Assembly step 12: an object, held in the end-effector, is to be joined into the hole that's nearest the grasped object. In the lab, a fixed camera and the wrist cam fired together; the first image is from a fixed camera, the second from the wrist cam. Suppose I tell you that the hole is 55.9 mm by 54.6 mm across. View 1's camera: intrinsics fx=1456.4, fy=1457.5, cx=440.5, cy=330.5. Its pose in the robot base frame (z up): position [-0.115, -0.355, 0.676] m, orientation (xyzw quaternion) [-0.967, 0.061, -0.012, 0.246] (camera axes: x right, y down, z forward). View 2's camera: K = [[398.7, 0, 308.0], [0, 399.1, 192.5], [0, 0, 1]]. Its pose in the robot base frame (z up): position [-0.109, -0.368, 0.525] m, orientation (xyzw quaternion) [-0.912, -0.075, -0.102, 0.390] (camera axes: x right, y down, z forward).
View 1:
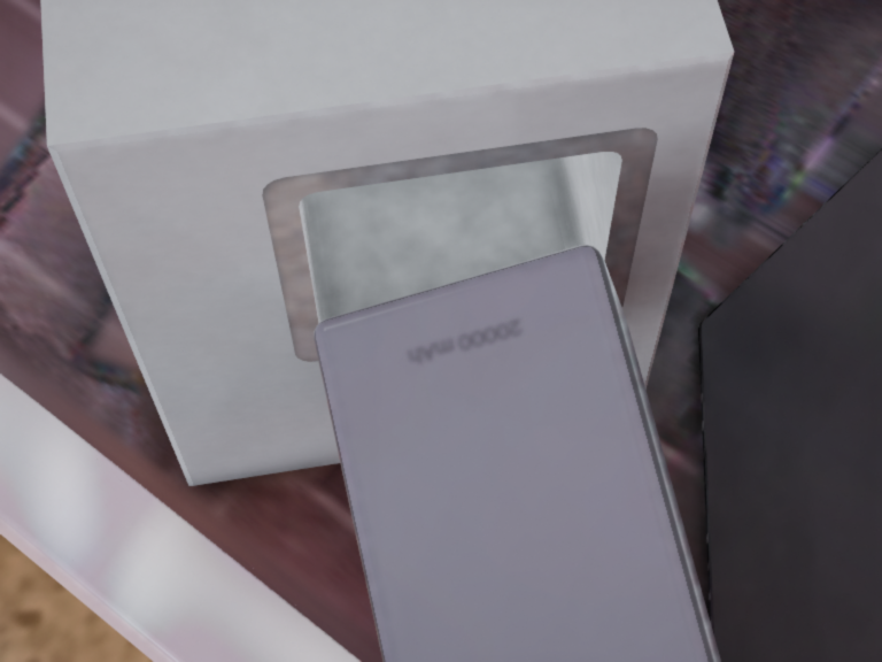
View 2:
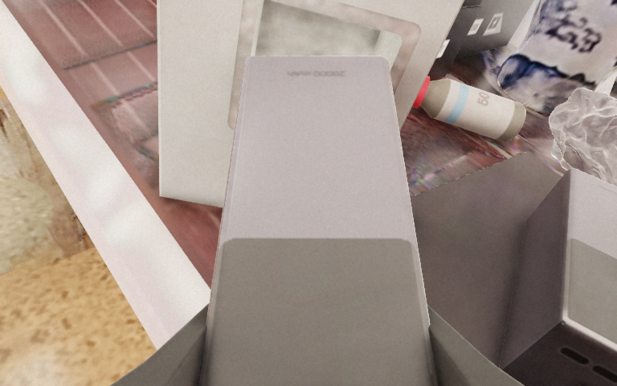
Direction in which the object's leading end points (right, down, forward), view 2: [0.01, -0.83, 0.55]
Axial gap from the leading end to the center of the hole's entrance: 10 mm
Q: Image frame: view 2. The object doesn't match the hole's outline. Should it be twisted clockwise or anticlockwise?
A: clockwise
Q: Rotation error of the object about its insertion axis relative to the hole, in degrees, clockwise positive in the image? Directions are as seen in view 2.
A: -14
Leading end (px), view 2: [315, 104]
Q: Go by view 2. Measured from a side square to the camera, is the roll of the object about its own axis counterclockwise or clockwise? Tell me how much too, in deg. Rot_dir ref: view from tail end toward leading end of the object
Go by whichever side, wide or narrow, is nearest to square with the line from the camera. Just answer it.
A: Clockwise, 1°
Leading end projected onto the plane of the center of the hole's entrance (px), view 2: [315, 91]
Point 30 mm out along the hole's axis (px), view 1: [490, 400]
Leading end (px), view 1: [476, 313]
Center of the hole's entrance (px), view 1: [461, 256]
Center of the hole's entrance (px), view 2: [315, 82]
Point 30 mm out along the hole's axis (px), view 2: [315, 123]
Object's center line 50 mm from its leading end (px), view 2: [316, 210]
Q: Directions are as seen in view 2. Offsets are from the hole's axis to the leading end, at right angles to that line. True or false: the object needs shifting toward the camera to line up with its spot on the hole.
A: True
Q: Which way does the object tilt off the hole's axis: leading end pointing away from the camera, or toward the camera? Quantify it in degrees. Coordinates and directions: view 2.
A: Toward, 13°
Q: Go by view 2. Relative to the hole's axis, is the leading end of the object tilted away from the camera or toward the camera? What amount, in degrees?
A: Toward, 13°
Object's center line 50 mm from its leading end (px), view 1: [542, 580]
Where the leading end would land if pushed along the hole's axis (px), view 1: [466, 266]
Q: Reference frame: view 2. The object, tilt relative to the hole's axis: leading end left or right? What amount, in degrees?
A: Left, 1°
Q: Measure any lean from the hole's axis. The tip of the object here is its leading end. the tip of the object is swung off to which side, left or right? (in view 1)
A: left
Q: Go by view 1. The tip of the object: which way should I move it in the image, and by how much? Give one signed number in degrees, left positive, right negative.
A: -2°
